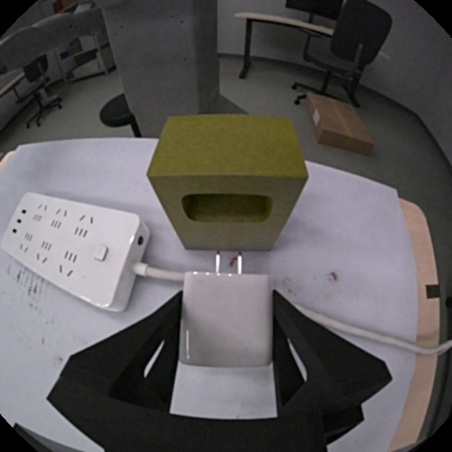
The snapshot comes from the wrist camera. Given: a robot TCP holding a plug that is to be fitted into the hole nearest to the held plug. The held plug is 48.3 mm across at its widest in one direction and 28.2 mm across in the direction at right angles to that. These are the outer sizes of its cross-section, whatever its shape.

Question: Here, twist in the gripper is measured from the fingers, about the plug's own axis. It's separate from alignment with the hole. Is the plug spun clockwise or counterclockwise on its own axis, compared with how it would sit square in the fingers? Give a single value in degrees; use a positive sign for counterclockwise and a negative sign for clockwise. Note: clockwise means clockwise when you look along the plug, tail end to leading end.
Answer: -4

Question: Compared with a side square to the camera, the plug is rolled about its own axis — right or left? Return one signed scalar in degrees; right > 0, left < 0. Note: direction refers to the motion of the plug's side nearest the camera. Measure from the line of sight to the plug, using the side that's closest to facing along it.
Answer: 4

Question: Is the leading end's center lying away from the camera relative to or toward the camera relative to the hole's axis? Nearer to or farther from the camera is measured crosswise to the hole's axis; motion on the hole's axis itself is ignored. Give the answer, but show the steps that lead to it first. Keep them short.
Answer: Leading end at [228, 252], hole at [227, 209]
Gap along the axis ≈ 20.8 mm
Pushed straight in, it lands at [229, 221]
Its miss has a component of 11.6 px away from the camera
Scale that way ≈ 0.82 px/mm
Offset = 11.6 / 0.82 = 14.1 mm
=> Away

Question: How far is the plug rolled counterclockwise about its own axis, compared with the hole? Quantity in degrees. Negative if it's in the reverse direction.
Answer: -4

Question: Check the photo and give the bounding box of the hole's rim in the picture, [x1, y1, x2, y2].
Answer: [181, 193, 273, 222]

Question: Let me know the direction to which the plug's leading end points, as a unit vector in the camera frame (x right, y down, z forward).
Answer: [0.03, -0.90, 0.44]

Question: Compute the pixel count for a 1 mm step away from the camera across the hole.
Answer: 0.9

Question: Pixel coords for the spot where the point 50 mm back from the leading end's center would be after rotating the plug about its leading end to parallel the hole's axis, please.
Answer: [226, 337]

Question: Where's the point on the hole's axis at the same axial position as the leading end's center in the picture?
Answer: [226, 243]
